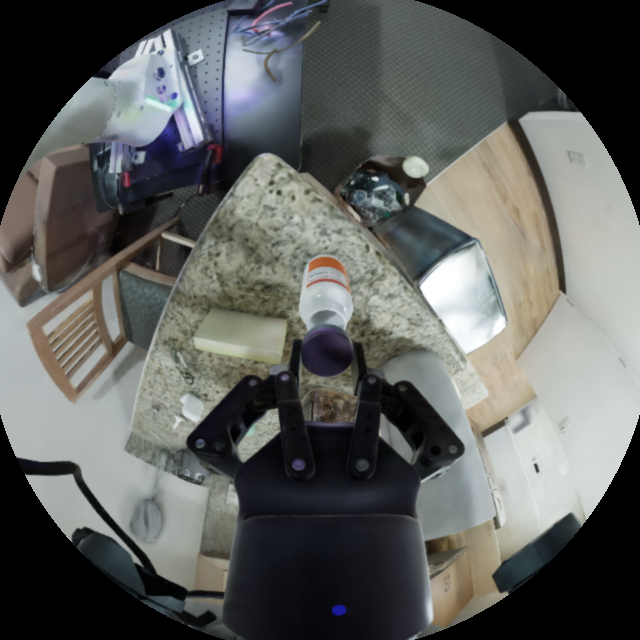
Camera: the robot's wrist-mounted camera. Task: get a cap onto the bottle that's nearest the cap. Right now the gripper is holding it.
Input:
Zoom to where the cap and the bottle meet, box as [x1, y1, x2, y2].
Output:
[260, 280, 360, 380]
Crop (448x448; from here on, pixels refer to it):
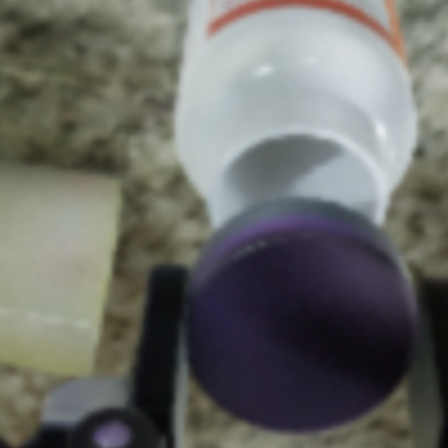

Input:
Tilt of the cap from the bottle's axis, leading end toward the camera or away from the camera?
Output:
away

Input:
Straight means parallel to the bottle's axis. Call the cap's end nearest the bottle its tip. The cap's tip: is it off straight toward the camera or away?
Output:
Away, by 15.5°.

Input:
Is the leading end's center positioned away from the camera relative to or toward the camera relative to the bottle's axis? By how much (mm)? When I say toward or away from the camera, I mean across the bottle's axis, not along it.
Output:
4.4 mm away

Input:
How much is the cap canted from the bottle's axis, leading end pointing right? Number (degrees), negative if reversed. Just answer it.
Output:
-1.7

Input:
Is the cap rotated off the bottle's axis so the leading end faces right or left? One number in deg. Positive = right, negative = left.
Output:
-1.7

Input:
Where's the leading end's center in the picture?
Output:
(298, 300)

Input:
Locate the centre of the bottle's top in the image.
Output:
(297, 202)

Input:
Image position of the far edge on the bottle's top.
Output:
(299, 269)

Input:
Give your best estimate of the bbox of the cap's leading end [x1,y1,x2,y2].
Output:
[184, 196, 409, 394]

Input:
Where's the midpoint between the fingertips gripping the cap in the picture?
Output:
(299, 310)

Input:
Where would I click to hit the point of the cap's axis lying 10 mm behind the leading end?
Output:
(300, 329)

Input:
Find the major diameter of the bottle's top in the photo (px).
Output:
181

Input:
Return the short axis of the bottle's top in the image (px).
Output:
141

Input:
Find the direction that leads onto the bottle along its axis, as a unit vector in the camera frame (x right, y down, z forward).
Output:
[0.01, -0.60, 0.80]

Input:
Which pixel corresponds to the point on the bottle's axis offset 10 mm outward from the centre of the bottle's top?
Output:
(298, 236)

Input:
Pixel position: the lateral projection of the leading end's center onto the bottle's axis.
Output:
(299, 281)

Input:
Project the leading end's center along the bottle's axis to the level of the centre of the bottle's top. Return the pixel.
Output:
(296, 220)
